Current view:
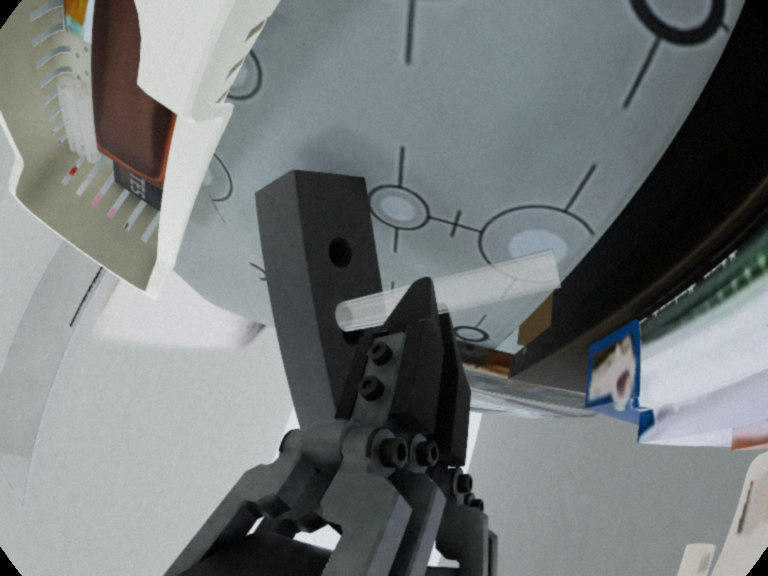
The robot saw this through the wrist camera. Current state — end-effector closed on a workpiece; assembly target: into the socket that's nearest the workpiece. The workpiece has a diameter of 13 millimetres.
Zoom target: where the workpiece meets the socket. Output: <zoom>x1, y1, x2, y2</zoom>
<zoom>270, 220, 410, 360</zoom>
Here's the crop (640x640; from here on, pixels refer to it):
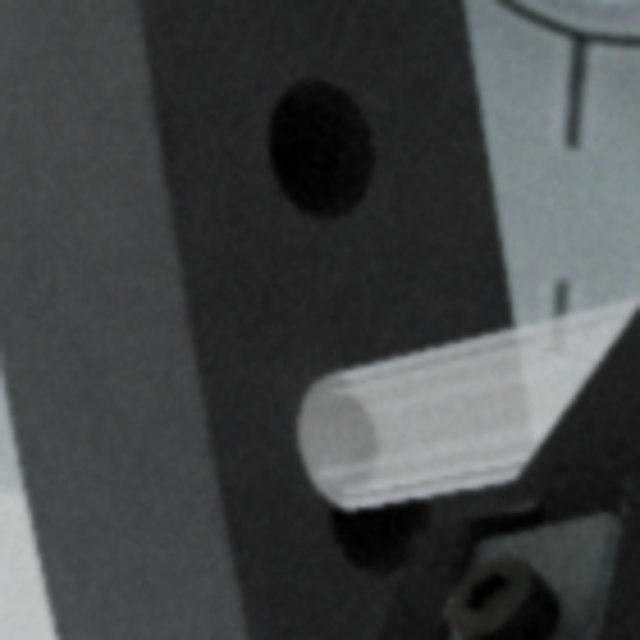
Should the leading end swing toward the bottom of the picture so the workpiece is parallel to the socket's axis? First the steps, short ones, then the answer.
Leading end at [344, 441]
20 mm back along its center line: [515, 404]
If it were straight, that would be at [502, 441]
The difference has a component of 37.4 px toward the top of the picture
At about 11.48 px/mm, that's 37.4 / 11.48 = 3.3 mm
Its rear end leans asin(3.3 / 20) = 9° that way, so its leading end points toward the bottom of the picture
=> no
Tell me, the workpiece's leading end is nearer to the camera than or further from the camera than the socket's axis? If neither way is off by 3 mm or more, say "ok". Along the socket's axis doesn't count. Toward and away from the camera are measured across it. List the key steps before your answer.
Leading end at [344, 441], socket at [382, 507]
Gap along the axis ≈ 1.8 mm
Pushed straight in, it lands at [332, 441]
Its miss has a component of 51.7 px nearer to the camera
Scale that way ≈ 7.39 px/mm
Offset = 51.7 / 7.39 = 7.0 mm
=> nearer
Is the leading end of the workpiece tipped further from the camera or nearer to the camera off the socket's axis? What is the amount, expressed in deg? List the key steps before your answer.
If it were straight, the workpiece would be seen about 43° from end-on
It's seen about 50° from end-on
Its rear end leans 50 - 43 = 7° further from the camera, so its leading end points nearer to the camera
=> nearer, 7°
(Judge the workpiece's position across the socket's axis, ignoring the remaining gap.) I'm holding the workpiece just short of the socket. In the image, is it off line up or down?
up
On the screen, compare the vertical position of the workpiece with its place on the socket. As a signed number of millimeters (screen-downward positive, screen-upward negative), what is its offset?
-6.3 mm
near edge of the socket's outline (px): [330, 507]
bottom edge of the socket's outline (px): [381, 577]
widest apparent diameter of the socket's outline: 138 px
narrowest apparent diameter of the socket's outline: 99 px
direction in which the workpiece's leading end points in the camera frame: [-0.82, 0.22, 0.53]
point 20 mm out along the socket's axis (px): [537, 512]
